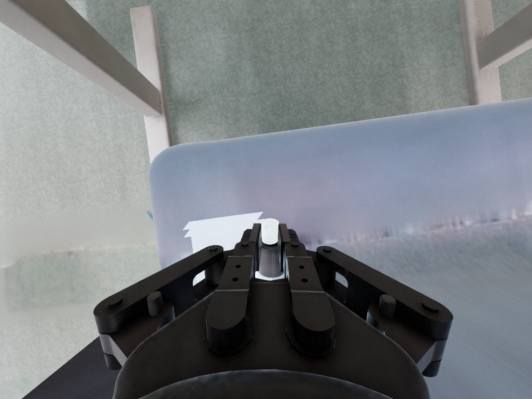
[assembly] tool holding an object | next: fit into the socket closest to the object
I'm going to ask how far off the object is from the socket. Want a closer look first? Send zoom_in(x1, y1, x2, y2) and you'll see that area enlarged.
zoom_in(220, 190, 320, 290)
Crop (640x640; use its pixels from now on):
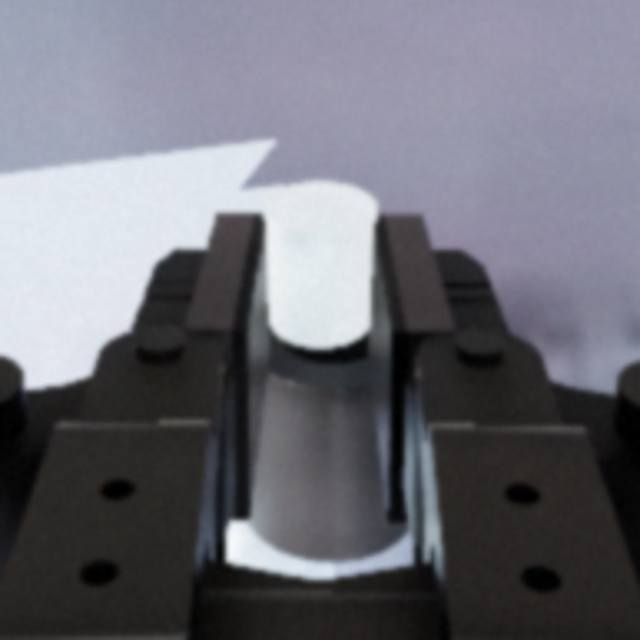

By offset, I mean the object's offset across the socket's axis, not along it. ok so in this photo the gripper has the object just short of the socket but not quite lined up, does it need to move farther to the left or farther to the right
farther to the right

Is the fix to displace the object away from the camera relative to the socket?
Yes

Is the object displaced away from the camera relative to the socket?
No
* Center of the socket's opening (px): [332, 333]
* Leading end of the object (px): [320, 322]
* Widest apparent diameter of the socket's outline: 108 px
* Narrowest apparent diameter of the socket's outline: 58 px
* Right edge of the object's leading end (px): [372, 323]
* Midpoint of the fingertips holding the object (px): [319, 304]
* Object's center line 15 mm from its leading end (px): [320, 222]
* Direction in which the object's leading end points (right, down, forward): [0.00, 0.94, 0.33]
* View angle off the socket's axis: 58 deg
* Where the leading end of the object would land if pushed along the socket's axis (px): [319, 366]
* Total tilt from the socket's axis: 1 deg
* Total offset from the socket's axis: 8.3 mm
